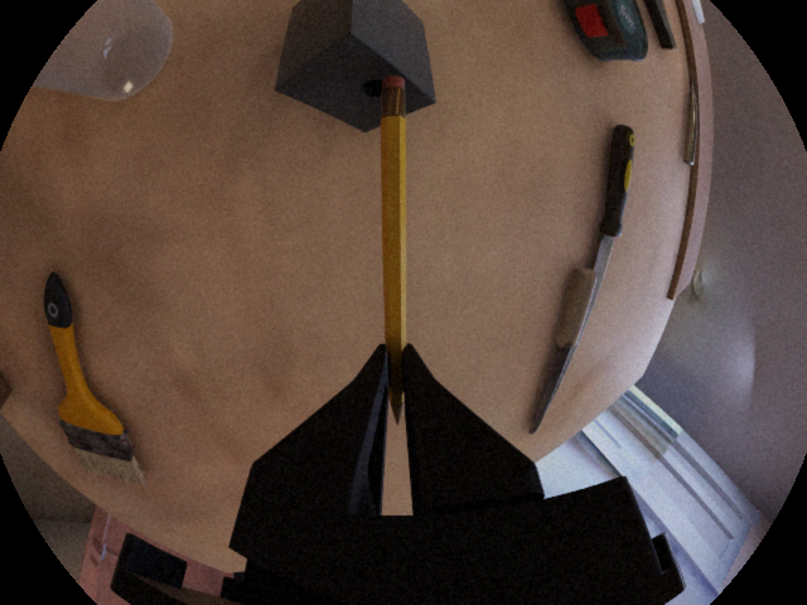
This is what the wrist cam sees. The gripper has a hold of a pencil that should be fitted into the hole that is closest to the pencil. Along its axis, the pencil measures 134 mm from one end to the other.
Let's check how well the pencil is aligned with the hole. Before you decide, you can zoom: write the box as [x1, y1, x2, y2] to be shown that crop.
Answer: [310, 20, 490, 200]
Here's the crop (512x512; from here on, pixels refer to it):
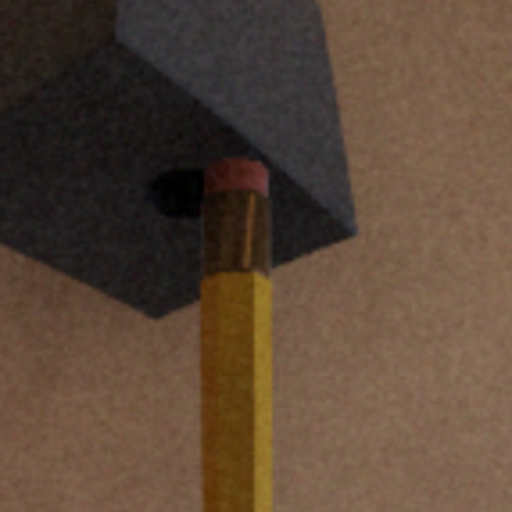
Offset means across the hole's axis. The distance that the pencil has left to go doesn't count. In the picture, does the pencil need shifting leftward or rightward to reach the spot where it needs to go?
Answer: It needs shifting leftward.
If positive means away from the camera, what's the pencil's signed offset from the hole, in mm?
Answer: -9 mm
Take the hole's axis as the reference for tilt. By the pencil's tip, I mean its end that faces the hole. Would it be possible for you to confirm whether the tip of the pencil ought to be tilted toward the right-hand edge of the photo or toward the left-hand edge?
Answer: It ought to be tilted toward the left-hand edge.
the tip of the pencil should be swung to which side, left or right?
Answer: left
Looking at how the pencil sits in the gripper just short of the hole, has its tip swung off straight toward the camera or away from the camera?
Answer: Its tip has swung 20° toward the camera.
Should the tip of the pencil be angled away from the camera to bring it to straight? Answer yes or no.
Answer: yes
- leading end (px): x=235, y=168
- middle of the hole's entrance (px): x=189, y=194
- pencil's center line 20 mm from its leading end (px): x=236, y=329
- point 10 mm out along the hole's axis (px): x=191, y=254
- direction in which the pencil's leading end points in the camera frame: [-0.01, -0.93, -0.37]
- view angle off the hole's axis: 50 deg
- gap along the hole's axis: 4 mm
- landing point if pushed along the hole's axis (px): x=233, y=143
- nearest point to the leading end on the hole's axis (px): x=190, y=218
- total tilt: 20 deg
